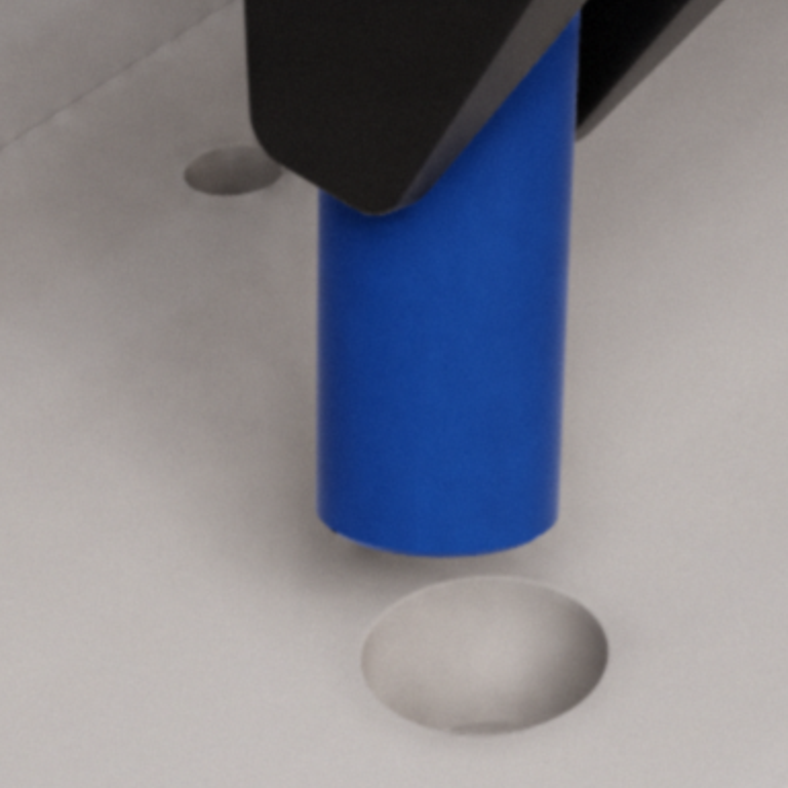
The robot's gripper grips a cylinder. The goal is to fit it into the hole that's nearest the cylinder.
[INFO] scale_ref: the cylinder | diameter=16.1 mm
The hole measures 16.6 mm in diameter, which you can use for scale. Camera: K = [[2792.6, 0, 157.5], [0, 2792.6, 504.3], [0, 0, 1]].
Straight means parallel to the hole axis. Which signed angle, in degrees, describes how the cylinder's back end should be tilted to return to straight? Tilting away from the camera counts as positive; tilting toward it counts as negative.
-15.6°

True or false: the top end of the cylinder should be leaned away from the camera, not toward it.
False

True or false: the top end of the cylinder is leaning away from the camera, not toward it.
True

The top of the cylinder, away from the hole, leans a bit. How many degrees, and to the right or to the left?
5.2° to the right

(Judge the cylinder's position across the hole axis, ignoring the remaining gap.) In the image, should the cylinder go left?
No

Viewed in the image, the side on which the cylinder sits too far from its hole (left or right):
Left
